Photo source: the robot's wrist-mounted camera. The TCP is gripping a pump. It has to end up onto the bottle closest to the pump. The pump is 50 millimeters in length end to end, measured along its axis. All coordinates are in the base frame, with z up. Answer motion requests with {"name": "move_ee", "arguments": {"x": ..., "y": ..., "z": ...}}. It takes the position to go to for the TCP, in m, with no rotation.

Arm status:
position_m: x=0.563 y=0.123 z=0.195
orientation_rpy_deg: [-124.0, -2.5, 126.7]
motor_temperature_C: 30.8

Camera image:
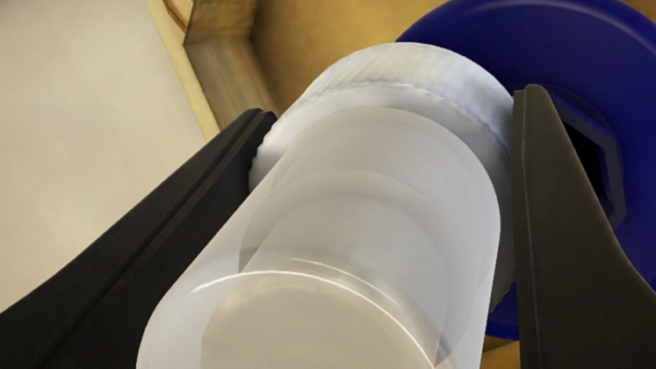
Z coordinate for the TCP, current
0.195
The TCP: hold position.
{"name": "move_ee", "arguments": {"x": 0.563, "y": 0.123, "z": 0.195}}
